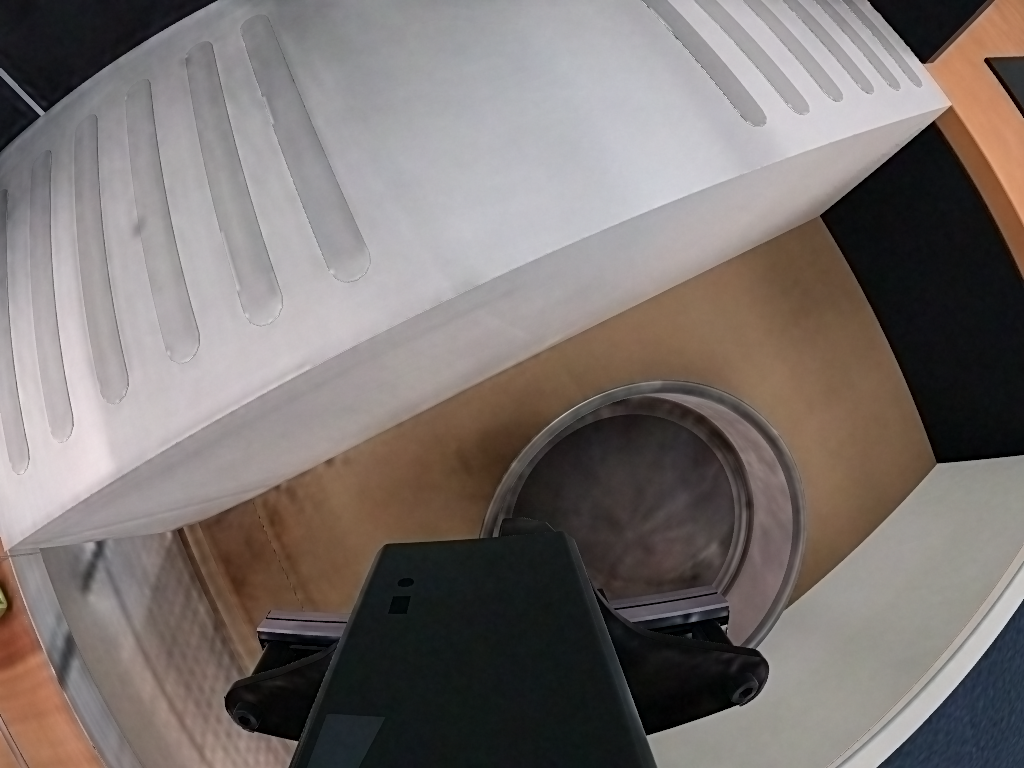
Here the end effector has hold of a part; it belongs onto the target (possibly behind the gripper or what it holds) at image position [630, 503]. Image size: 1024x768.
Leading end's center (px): (628, 532)
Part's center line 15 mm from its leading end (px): (643, 546)
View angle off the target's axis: 17°
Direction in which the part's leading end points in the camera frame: [-0.08, -0.01, 1.00]
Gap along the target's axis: 31 mm
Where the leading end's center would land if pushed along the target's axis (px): (604, 523)
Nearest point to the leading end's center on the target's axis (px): (657, 508)

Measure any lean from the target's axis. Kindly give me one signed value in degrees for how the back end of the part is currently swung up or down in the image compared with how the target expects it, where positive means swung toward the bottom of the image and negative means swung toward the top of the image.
+10°

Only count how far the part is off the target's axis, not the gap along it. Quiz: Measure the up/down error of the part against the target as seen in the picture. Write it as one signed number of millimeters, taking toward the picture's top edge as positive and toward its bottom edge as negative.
-10 mm

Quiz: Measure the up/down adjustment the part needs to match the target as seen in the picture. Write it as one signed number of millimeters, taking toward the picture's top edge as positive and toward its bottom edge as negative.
+10 mm

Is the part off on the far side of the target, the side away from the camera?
No

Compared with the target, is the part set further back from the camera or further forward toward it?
Further forward

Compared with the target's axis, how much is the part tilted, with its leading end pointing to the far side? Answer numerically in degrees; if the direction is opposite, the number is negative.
-4
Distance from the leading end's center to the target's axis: 13 mm
